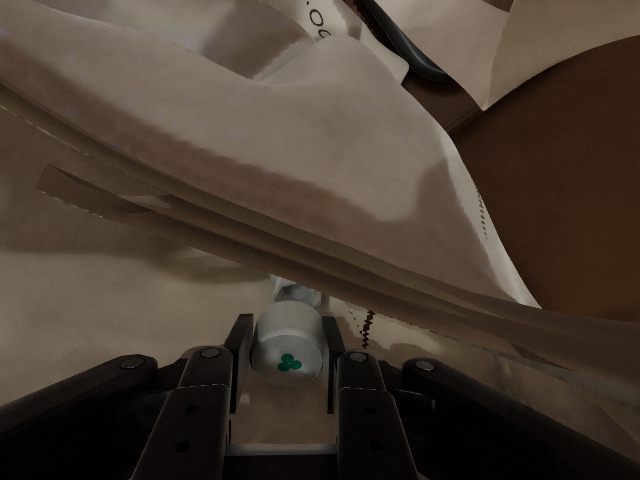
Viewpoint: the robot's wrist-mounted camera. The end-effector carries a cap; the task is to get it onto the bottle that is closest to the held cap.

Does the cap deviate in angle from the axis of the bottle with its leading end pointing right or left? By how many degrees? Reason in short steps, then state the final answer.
Leading end at (290, 328)
10 mm back along its center line: (288, 344)
If it were straight, that would be at (286, 345)
The difference has a component of 1.6 px right
At about 2.41 px/mm, that's 1.6 / 2.41 = 0.7 mm
Its back end leans asin(0.7 / 10) = 4° that way, so its leading end points left
Answer: 4° left
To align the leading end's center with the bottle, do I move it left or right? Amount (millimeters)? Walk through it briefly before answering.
Leading end at (290, 328), bottle at (296, 301)
Gap along the axis ≈ 19.3 mm
Pushed straight on, it lands at (294, 300)
Its miss has a component of 1.2 px left
Scale that way ≈ 1.99 px/mm
Offset = 1.2 / 1.99 = 0.6 mm
Answer: 0.6 mm right
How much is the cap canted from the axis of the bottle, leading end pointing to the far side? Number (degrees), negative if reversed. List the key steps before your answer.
Leading end at (290, 328)
10 mm back along its center line: (288, 344)
If it were straight, that would be at (286, 345)
The difference has a component of 0.7 px to the near side
At about 1.76 px/mm, that's 0.7 / 1.76 = 0.4 mm
Its back end leans asin(0.4 / 10) = 2° that way, so its leading end points to the far side
Answer: 2
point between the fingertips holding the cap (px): (288, 336)
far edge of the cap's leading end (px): (285, 352)
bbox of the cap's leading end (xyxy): [256, 300, 323, 353]
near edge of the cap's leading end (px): (294, 300)
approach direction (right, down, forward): [0.04, -0.45, 0.89]
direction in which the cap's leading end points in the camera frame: [-0.03, -0.42, 0.90]
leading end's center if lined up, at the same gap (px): (291, 328)
